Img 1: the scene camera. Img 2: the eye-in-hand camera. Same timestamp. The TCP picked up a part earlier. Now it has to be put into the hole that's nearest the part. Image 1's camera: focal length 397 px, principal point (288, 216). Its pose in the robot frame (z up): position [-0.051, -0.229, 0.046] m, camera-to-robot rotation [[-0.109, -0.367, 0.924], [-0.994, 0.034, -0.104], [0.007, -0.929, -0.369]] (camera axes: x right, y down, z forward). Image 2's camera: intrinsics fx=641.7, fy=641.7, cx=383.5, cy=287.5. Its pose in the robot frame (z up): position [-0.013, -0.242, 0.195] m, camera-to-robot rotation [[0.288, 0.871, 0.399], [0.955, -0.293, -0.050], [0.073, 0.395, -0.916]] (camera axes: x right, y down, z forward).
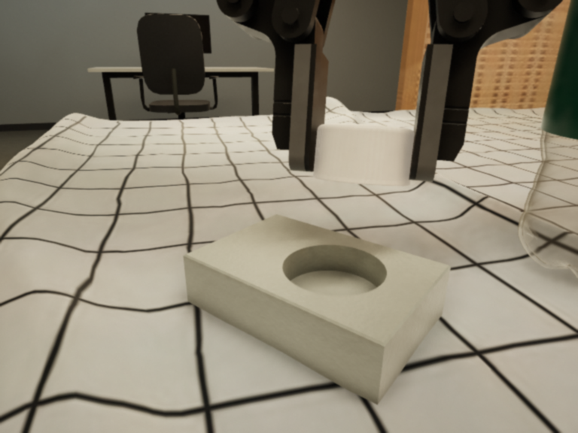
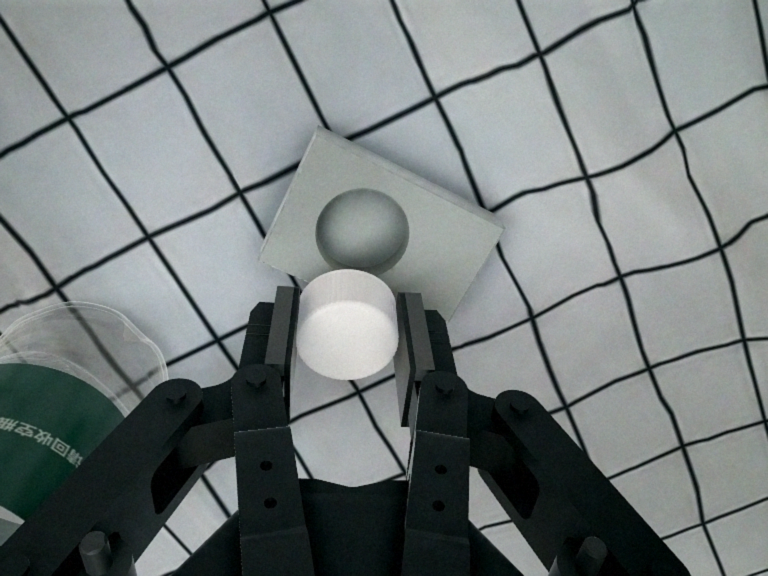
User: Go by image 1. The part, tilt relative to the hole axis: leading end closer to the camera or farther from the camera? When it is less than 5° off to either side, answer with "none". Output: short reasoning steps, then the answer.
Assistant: If it were straight, the part would be seen about 74° from end-on
It's seen about 86° from end-on
Its tail end leans 86 - 74 = 12° farther from the camera, so its leading end points closer to the camera
So: closer
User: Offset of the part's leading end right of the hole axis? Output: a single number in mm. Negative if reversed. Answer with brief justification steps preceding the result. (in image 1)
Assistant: Leading end at (360, 180), hole at (334, 267)
Gap along the axis ≈ 23.6 mm
Pushed straight in, it lands at (355, 245)
Its miss has a component of 19.9 px right
Scale that way ≈ 3.05 px/mm
Offset = 19.9 / 3.05 = 6.5 mm
So: 6.5
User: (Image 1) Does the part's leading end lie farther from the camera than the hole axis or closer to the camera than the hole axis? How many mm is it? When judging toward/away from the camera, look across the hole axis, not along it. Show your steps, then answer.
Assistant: Image 1: leading end at (360, 180), hole at (334, 267)
Image 2: leading end at (347, 309), hole at (362, 234)
Let g be the gap along the axis, d the offset away from image 1's camera, and s the offset to the right in image 1
s ≈ 6.5 mm
In image 1 it looks 28.7 mm out along the axis: 0.88 g + 0.48 d - 0.01 s = 28.7
In image 2 it looks 23.0 mm out along the axis: 0.32 g + 0.94 d - 0.09 s = 23.0
Solving: g = 23.3 mm, d = 17.1 mm
So: farther, 17.1 mm
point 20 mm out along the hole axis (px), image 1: (337, 207)
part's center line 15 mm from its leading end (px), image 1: (365, 134)
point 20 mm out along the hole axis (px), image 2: (365, 254)
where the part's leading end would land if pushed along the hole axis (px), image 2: (345, 281)
